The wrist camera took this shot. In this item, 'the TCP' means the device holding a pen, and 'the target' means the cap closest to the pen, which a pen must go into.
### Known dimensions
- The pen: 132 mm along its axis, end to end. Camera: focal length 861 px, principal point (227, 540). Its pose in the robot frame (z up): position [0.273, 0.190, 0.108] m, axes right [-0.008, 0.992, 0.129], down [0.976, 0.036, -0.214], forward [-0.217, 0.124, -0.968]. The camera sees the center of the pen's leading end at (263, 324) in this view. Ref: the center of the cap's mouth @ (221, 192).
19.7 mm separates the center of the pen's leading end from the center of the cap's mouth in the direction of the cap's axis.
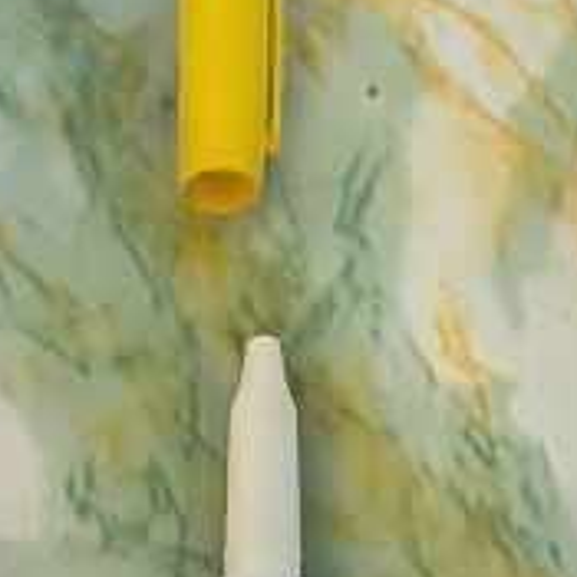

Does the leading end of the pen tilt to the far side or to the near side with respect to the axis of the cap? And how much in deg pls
0 deg

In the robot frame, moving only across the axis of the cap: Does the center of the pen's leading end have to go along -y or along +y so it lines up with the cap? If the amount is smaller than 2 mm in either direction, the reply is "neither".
-y

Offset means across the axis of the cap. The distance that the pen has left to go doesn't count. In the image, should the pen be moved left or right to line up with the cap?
Left

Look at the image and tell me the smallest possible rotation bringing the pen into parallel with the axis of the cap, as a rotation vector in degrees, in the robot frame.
[0, 0, 0]

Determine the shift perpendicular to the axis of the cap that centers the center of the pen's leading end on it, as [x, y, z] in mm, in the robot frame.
[0.0, -5.3, -2.5]

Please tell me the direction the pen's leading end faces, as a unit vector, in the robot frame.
[-1.00, 0.00, 0.00]

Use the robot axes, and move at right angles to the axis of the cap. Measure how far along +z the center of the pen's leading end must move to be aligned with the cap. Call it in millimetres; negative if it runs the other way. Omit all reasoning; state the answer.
-2.5

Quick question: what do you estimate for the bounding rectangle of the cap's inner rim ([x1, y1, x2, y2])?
[186, 170, 256, 213]

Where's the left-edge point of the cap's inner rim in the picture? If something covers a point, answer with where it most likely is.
(186, 192)

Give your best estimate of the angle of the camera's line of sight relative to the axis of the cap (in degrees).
56

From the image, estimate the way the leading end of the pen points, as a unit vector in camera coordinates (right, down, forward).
[0.01, -0.98, 0.21]

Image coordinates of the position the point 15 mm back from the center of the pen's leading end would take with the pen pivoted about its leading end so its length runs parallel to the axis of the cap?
(263, 438)

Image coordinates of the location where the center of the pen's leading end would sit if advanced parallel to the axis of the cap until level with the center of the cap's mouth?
(263, 184)
